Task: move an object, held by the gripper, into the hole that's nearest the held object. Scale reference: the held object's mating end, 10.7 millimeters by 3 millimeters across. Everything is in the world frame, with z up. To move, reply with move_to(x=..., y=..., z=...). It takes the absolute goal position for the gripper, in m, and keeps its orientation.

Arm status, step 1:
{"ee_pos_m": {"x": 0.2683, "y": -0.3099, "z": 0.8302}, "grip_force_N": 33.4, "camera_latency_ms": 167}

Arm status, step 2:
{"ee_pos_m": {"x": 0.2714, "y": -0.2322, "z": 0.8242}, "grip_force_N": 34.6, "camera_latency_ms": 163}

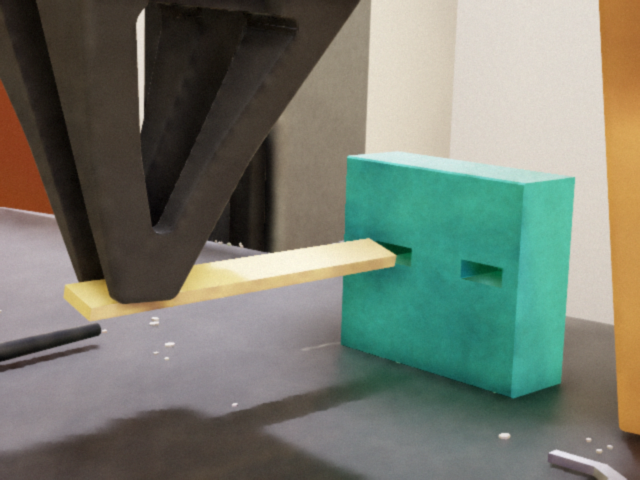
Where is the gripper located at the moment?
{"x": 0.2714, "y": -0.2322, "z": 0.8242}

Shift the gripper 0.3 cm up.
move_to(x=0.2714, y=-0.2322, z=0.8272)

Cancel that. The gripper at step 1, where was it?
{"x": 0.2683, "y": -0.3099, "z": 0.8302}
